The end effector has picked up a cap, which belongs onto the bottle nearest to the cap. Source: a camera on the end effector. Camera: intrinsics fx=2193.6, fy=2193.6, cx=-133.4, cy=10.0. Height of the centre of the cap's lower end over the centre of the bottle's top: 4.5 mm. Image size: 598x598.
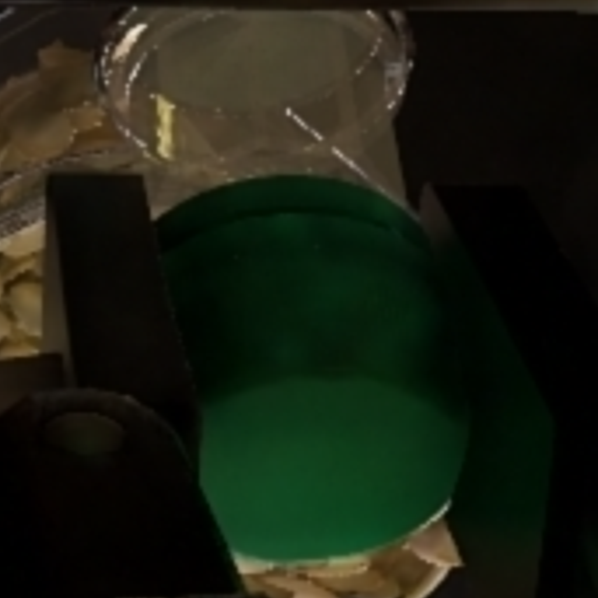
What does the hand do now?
Tilt the cap's rear end 3° away from the viewer, pivoting on its leading end. Move the cap 1.9 mm toward the viewer. Then guide it straight on.
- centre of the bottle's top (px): (272, 222)
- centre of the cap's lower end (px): (274, 282)
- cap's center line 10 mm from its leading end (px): (290, 383)
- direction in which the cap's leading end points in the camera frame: [0.02, -0.67, 0.74]
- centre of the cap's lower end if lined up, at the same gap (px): (278, 267)
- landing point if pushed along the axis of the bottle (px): (268, 237)
